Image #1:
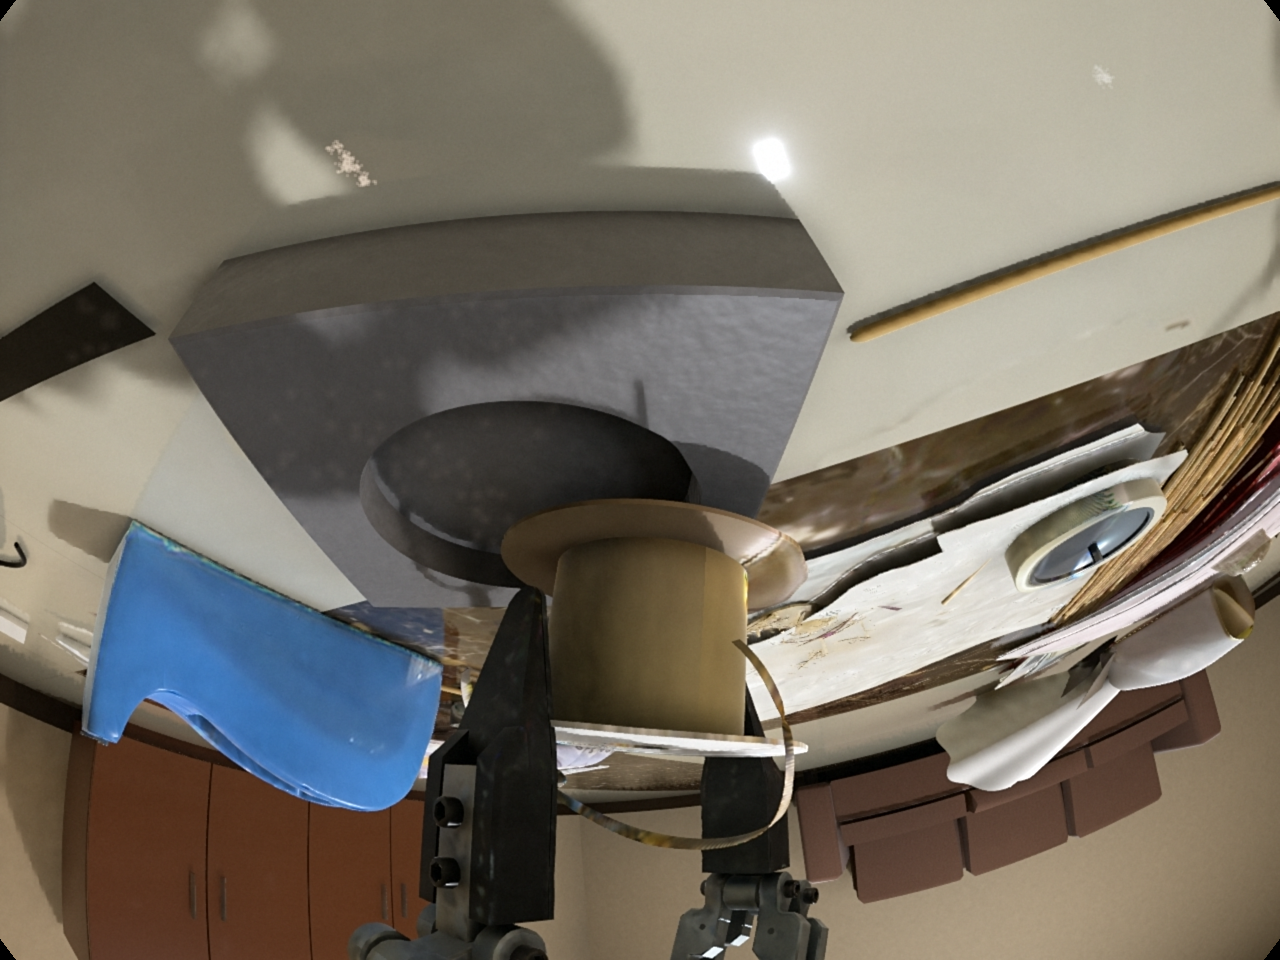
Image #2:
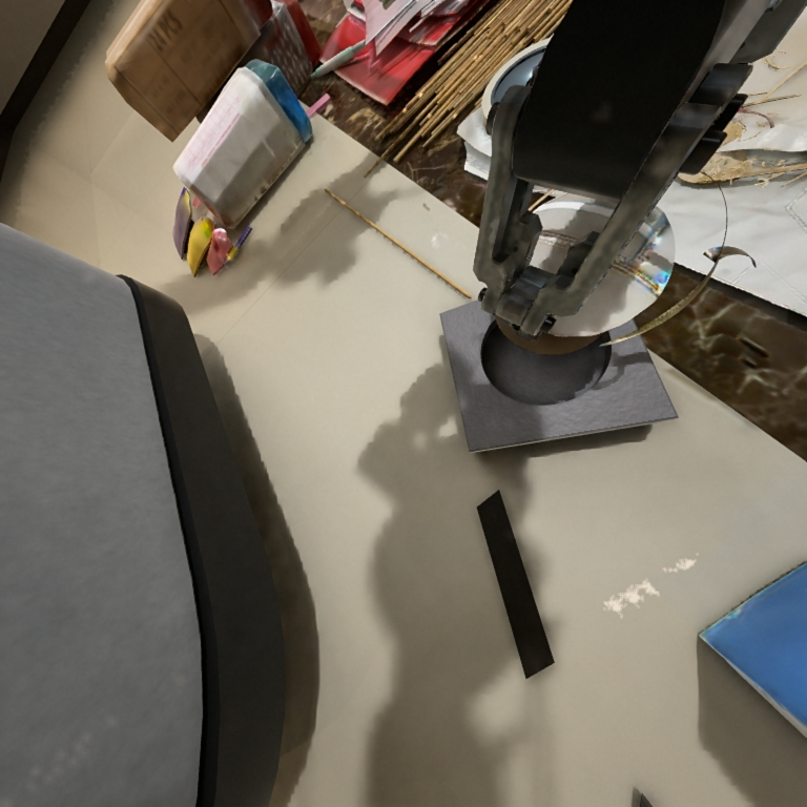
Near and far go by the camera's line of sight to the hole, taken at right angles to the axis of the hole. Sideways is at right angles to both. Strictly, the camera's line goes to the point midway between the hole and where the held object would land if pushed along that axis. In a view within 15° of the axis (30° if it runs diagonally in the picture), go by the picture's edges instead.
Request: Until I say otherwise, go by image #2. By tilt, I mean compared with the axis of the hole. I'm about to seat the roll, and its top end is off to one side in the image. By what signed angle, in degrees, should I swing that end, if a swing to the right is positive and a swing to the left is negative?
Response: -9°
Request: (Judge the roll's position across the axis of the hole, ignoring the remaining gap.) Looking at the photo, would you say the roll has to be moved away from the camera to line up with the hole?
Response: No
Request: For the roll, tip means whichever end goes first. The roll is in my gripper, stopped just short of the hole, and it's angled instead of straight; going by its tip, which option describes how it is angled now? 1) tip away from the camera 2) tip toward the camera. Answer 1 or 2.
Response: 1
